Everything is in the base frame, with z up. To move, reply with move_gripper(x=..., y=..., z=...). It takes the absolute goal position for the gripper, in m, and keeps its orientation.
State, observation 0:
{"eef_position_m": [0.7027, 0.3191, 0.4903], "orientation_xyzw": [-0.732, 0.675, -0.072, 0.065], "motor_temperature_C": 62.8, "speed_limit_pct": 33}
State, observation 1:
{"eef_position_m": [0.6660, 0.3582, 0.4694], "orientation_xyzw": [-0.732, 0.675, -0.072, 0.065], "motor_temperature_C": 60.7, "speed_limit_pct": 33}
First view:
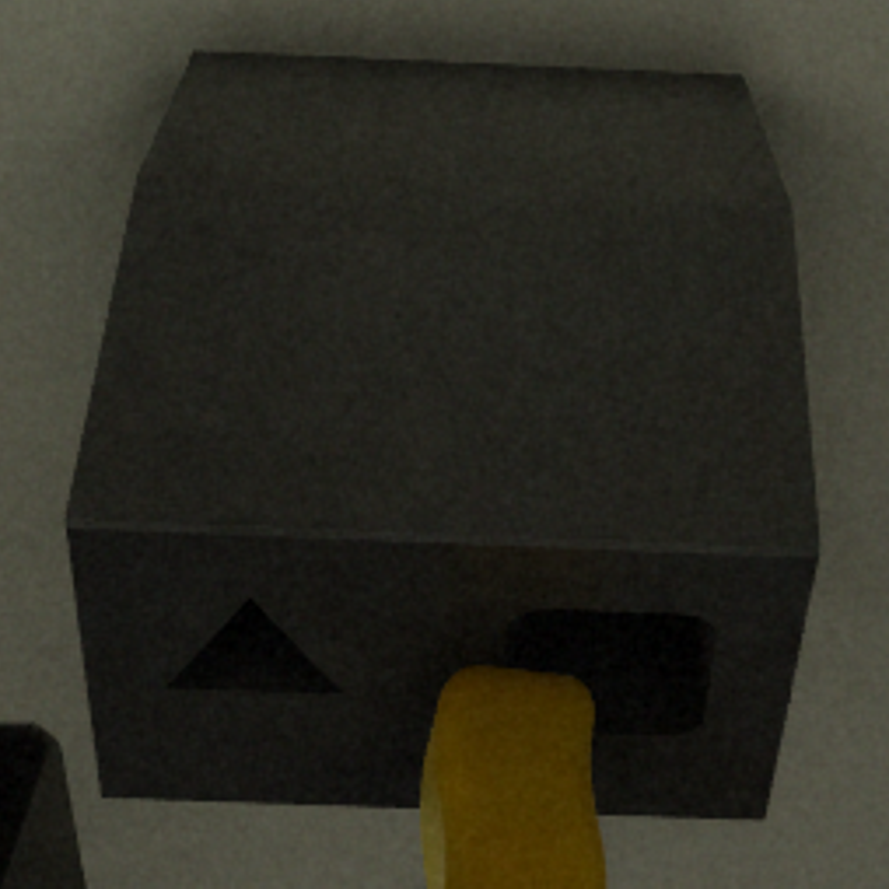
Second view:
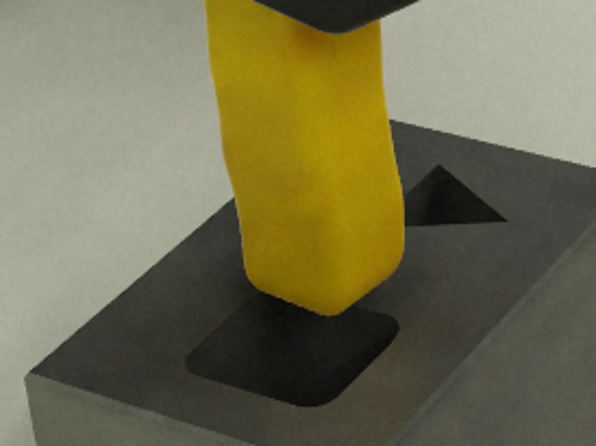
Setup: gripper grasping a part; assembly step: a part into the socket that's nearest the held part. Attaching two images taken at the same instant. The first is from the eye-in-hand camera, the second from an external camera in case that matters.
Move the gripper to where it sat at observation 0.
move_gripper(x=0.7027, y=0.3191, z=0.4903)
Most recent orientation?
[-0.732, 0.675, -0.072, 0.065]
